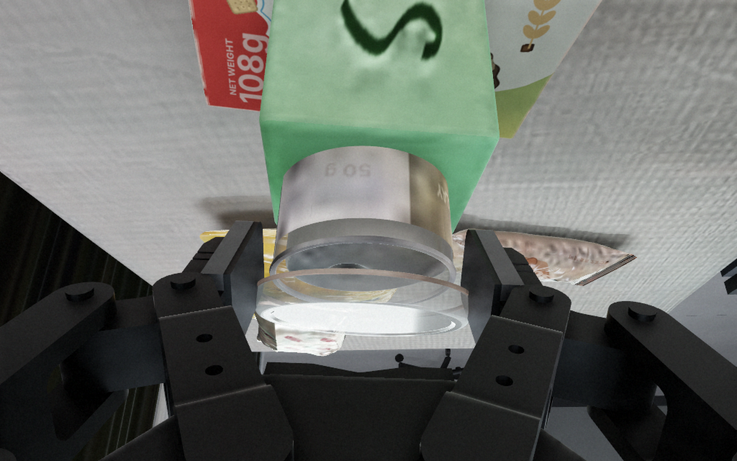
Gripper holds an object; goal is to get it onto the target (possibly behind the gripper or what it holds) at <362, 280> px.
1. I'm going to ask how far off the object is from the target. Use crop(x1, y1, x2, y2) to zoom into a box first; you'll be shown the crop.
crop(150, 31, 580, 461)
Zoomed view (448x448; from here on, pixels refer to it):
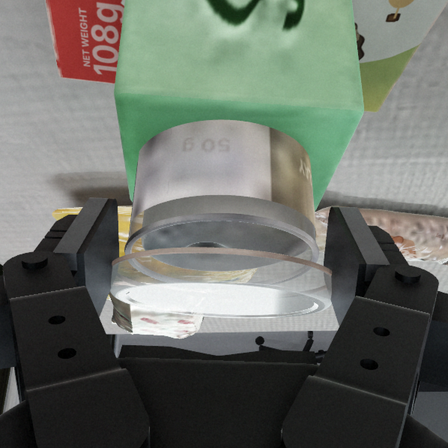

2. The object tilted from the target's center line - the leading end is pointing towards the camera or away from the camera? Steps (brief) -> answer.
Leading end at x=222, y=275
10 mm back along its center line: x=220, y=310
If it were straight, that would be at x=222, y=309
The difference has a component of 1.4 px away from the camera
At about 1.03 px/mm, that's 1.4 / 1.03 = 1.4 mm
Its back end leans asin(1.4 / 10) = 8° that way, so its leading end points towards the camera
Answer: Towards

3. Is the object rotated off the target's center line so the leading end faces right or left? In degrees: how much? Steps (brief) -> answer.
Leading end at x=222, y=275
10 mm back along its center line: x=220, y=310
If it were straight, that would be at x=222, y=309
The difference has a component of 1.4 px left
At about 3.62 px/mm, that's 1.4 / 3.62 = 0.4 mm
Its back end leans asin(0.4 / 10) = 2° that way, so its leading end points right
Answer: Right, 2°

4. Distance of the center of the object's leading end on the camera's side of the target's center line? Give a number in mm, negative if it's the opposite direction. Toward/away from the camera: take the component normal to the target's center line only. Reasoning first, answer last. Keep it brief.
Leading end at x=222, y=275, target at x=222, y=260
Gap along the axis ≈ 8.5 mm
Pushed straight on, it lands at x=223, y=247
Its miss has a component of 13.0 px towards the camera
Scale that way ≈ 1.25 px/mm
Offset = 13.0 / 1.25 = 10.4 mm
Answer: 10.4

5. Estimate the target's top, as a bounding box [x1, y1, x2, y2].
[124, 219, 320, 290]

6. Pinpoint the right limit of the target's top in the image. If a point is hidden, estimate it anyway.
x=319, y=261

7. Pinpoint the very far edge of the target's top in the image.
x=221, y=290

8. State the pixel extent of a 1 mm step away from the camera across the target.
1.2

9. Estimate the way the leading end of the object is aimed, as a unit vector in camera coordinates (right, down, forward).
[0.05, -0.95, 0.31]

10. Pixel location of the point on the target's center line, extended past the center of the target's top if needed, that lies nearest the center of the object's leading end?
x=221, y=286
